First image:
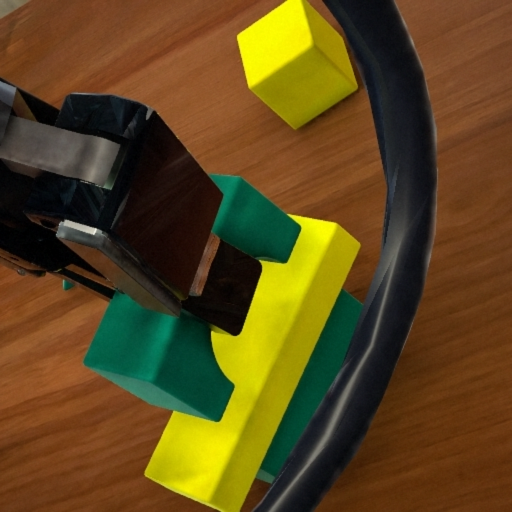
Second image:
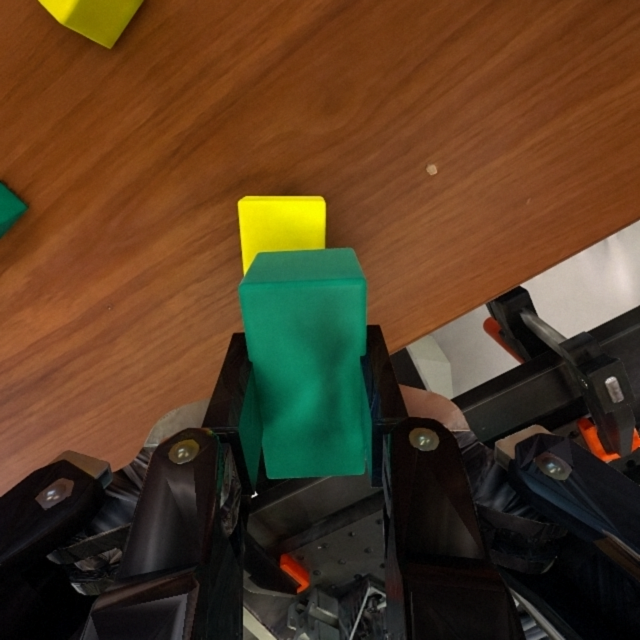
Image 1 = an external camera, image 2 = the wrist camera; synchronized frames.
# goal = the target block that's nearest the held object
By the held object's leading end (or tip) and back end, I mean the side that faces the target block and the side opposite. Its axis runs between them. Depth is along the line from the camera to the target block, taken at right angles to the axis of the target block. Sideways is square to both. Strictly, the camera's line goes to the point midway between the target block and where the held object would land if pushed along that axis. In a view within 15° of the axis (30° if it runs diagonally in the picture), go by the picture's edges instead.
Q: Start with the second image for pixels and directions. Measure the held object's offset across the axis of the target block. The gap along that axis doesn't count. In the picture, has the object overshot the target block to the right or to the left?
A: It has overshot to the right.

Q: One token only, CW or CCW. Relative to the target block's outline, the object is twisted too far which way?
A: CCW

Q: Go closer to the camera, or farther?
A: Farther.
